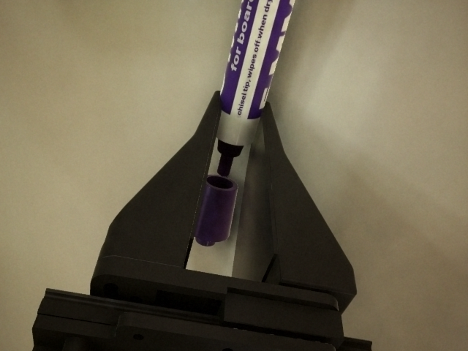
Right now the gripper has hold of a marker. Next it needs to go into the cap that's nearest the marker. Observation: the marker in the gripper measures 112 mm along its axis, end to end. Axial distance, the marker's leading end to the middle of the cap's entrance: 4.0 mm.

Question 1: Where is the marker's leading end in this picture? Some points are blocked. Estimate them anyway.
x=222, y=176

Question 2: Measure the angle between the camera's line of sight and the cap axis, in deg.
67°

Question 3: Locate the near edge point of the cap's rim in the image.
x=218, y=187

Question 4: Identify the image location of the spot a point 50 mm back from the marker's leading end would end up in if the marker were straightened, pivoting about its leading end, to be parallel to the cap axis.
x=253, y=51

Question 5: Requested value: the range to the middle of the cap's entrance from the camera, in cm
19.6 cm

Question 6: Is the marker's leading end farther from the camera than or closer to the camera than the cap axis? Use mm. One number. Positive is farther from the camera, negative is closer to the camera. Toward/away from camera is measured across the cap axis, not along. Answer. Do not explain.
-3.3

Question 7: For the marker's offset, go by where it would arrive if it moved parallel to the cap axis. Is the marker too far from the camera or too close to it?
Too close to the camera, by 3.3 mm.

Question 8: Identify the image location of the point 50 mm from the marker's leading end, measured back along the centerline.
x=253, y=56

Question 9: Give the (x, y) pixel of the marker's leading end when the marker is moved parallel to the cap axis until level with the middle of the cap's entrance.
x=219, y=185

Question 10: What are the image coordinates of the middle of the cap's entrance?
x=219, y=182

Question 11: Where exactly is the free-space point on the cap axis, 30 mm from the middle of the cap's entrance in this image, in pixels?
x=237, y=112

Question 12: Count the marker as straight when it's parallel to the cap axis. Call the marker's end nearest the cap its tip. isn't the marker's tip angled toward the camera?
no

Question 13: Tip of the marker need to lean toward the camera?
Yes

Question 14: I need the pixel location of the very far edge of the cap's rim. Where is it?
x=221, y=177

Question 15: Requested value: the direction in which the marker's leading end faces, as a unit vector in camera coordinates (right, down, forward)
[-0.23, 0.82, 0.52]

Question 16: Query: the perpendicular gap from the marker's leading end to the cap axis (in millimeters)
3.3 mm
